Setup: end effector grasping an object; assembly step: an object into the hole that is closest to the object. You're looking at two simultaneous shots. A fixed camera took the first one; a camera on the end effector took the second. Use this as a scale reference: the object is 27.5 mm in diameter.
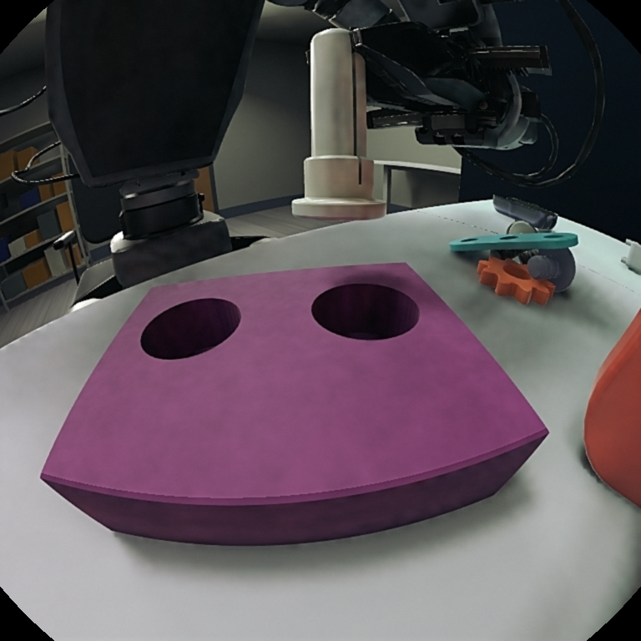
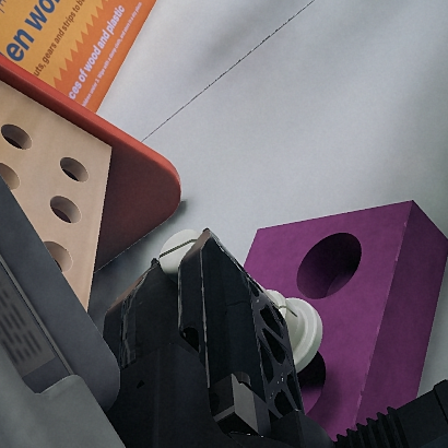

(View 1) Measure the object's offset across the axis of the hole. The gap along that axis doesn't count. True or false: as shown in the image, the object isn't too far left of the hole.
False
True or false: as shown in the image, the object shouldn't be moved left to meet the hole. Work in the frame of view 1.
True
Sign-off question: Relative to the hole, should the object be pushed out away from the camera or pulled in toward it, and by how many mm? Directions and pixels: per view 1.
In toward the camera, 14.2 mm
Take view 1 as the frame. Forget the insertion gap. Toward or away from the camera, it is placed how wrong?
Too far away from the camera
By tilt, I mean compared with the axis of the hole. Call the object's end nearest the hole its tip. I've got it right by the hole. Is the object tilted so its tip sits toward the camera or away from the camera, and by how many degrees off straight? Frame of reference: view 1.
Tip toward the camera, 6°
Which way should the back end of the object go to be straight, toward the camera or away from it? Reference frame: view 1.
Toward the camera, by 6°.
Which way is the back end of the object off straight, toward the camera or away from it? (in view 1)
Away from the camera, by 6°.
